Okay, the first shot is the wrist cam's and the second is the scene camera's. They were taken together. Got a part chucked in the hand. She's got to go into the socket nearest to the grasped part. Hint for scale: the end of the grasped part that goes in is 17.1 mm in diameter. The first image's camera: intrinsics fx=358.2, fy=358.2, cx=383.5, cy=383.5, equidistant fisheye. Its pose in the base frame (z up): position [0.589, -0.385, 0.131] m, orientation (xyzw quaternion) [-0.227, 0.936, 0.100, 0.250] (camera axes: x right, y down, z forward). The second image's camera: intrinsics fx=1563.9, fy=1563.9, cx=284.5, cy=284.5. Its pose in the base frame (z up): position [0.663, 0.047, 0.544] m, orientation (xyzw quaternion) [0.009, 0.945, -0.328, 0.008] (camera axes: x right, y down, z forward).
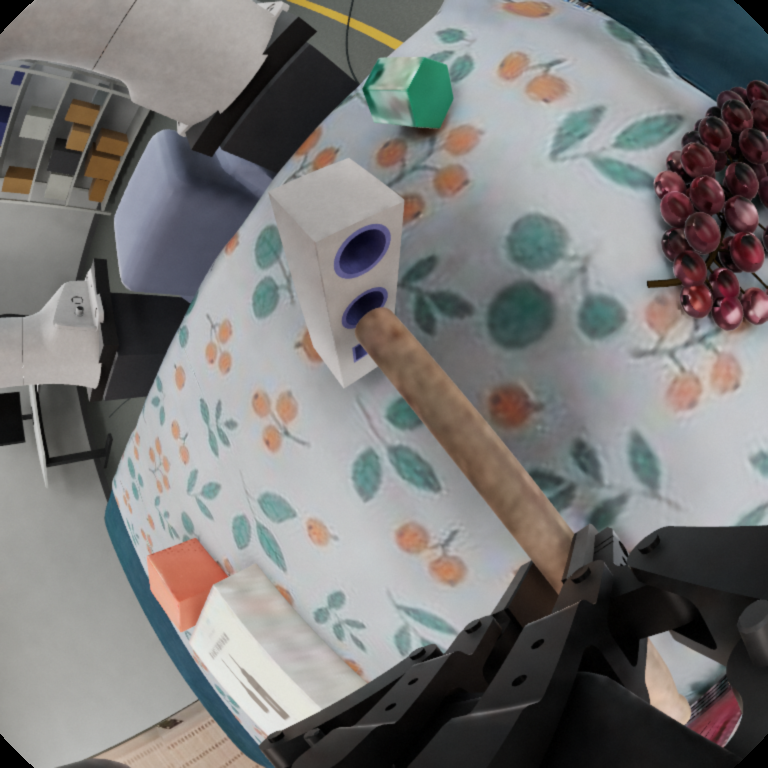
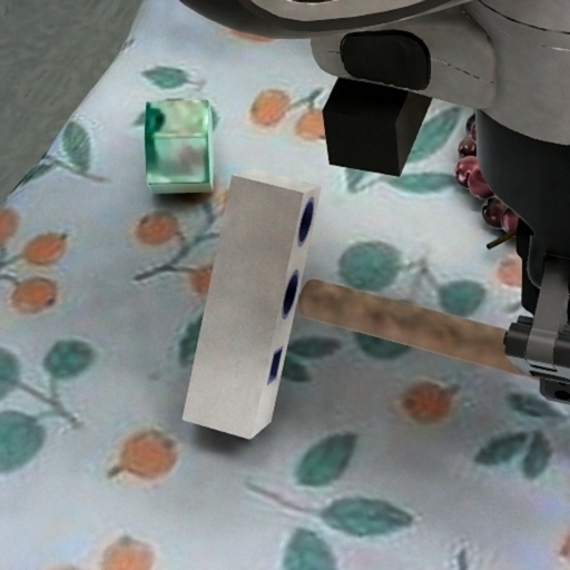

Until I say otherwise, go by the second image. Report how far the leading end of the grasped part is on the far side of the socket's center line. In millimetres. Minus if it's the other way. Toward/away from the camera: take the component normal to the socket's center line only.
-2.3

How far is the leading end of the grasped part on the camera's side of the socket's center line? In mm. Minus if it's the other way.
+2.3

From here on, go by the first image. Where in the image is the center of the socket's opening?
[365, 308]

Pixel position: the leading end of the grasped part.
[367, 318]

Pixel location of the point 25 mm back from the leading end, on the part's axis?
[408, 365]

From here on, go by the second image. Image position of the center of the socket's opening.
[290, 294]

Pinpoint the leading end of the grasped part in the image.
[300, 295]

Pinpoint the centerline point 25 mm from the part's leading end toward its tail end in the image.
[355, 310]

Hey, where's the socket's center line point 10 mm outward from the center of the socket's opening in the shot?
[312, 300]

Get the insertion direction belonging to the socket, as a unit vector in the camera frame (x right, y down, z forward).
[-0.94, -0.25, 0.22]

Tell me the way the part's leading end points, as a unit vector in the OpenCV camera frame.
[-0.94, -0.25, 0.22]

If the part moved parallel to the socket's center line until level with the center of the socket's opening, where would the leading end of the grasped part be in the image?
[289, 292]

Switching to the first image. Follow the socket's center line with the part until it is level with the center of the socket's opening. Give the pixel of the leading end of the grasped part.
[360, 309]
